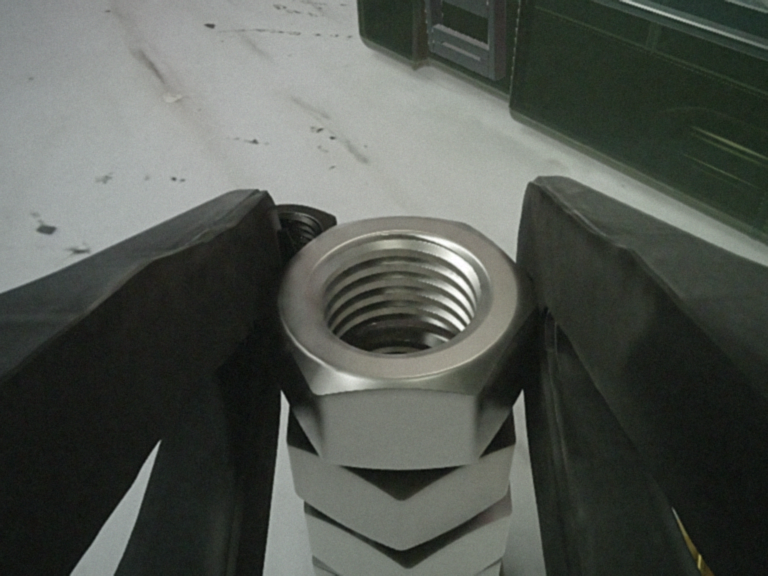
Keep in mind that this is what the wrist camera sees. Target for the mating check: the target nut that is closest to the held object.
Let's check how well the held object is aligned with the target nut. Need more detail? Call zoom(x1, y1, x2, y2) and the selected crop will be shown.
zoom(160, 146, 590, 576)
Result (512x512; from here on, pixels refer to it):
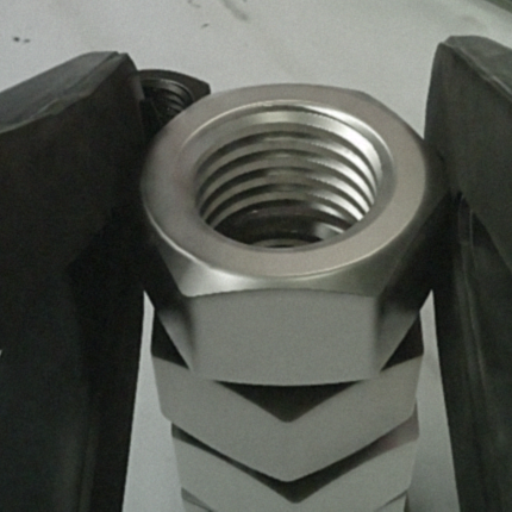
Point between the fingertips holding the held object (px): [284, 128]
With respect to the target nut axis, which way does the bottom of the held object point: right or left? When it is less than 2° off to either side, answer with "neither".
neither
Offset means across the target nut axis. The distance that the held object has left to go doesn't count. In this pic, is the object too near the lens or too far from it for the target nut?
Too near
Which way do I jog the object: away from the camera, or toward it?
away
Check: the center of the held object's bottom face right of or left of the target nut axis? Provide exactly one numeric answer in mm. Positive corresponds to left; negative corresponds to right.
0
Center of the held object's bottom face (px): [287, 273]
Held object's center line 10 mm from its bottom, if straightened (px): [286, 188]
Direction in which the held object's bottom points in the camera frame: [0.04, 0.74, 0.67]
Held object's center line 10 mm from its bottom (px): [284, 188]
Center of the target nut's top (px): [284, 279]
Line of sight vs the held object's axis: 41°
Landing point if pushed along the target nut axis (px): [288, 293]
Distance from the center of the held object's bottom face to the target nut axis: 2 mm
